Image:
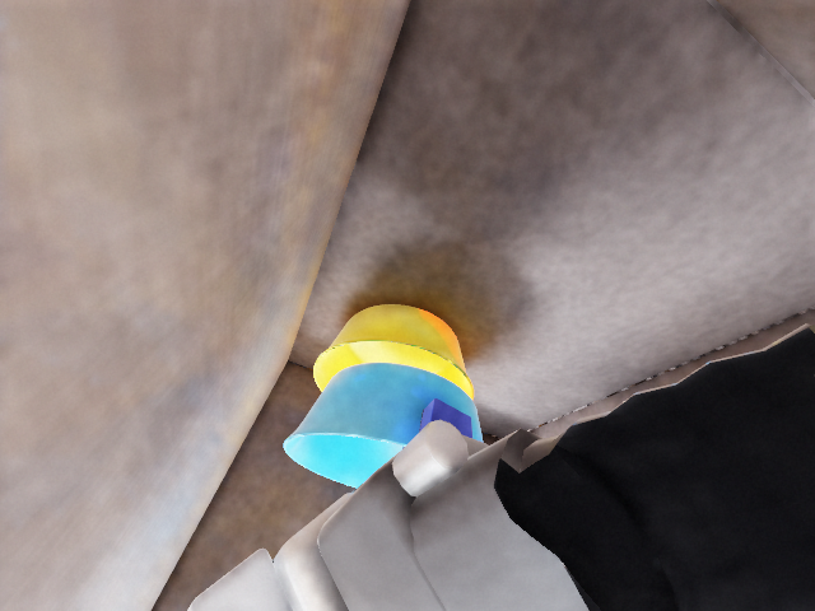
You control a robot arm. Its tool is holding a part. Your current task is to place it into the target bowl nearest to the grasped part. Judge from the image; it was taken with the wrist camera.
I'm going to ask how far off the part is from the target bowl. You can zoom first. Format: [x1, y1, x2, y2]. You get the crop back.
[230, 200, 620, 590]
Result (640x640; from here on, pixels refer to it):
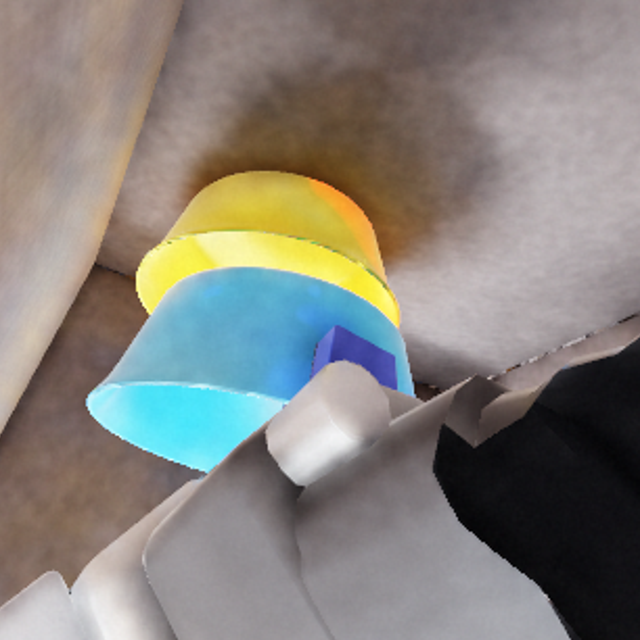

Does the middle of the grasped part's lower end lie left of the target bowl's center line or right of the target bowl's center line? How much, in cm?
Right, 0.80 cm

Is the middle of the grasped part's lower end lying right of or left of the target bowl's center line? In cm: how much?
Right, 0.80 cm

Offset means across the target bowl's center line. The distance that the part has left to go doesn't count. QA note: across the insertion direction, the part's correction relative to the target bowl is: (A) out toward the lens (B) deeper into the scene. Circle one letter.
B

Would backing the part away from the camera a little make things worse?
No

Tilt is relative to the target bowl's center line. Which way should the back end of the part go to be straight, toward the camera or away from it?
Toward the camera, by 3°.

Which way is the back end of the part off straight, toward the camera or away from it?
Away from the camera, by 3°.

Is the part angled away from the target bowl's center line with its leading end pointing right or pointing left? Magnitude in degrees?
Right, 3°

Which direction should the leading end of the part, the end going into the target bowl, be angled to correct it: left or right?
left

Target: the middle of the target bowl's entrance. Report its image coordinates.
(265,311)

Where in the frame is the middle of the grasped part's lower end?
(281,327)

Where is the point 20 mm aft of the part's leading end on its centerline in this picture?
(271,377)

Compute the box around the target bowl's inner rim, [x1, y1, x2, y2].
[141, 230, 393, 368]

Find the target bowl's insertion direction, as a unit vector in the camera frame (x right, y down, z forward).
[0.13, -0.68, 0.72]

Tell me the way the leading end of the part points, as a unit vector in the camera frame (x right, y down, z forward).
[0.18, -0.71, 0.68]

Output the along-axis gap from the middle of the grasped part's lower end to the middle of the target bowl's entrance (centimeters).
1.39 cm

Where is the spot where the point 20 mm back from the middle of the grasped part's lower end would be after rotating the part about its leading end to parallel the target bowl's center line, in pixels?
(274,376)

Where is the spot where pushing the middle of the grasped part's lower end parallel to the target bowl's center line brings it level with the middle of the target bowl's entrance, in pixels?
(286,297)
